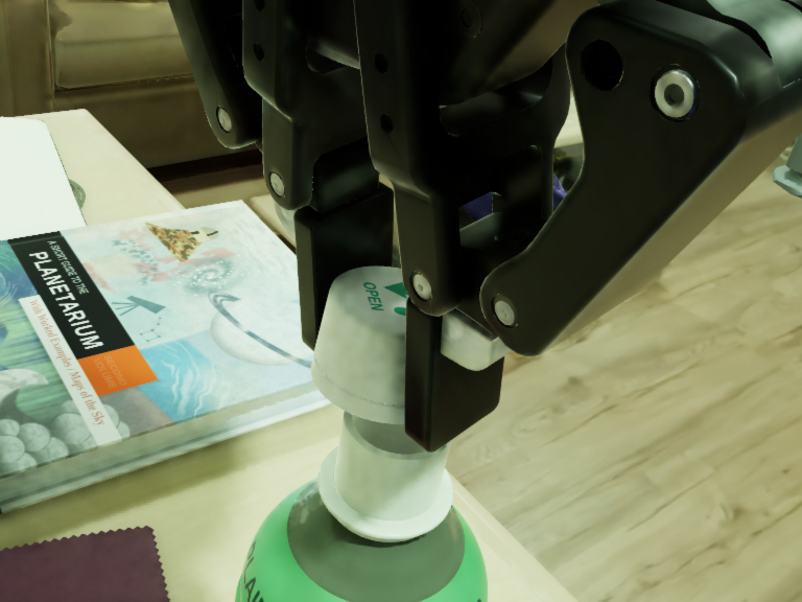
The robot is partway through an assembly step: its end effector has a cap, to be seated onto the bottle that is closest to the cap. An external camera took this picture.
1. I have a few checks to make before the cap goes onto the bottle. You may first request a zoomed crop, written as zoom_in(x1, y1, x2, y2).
zoom_in(260, 290, 560, 590)
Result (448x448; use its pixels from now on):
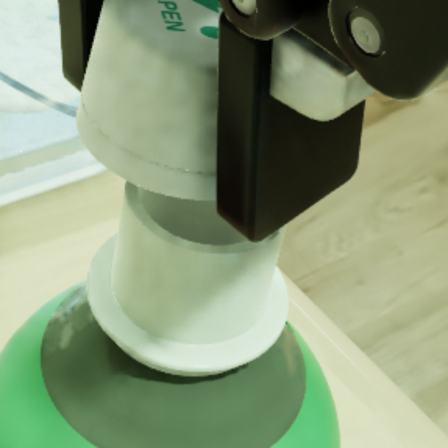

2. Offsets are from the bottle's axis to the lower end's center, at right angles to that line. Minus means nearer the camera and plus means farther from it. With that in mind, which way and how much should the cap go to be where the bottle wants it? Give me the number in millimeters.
+1.2 mm

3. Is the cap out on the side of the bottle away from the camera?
No

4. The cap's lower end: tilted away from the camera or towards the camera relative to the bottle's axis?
towards

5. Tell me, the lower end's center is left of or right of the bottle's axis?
left

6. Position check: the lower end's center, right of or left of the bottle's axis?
left
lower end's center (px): [180, 135]
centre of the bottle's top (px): [207, 194]
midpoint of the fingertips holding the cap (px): [204, 130]
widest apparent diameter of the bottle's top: 166 px
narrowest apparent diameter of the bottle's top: 110 px
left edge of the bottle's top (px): [125, 178]
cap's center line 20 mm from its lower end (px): [209, 18]
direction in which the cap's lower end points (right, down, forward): [-0.22, 0.86, 0.47]
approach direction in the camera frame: [-0.15, 0.82, 0.55]

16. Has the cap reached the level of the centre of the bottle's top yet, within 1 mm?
no
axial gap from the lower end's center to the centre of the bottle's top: 11.2 mm
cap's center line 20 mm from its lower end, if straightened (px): [200, 23]
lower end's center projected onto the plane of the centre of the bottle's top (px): [169, 192]
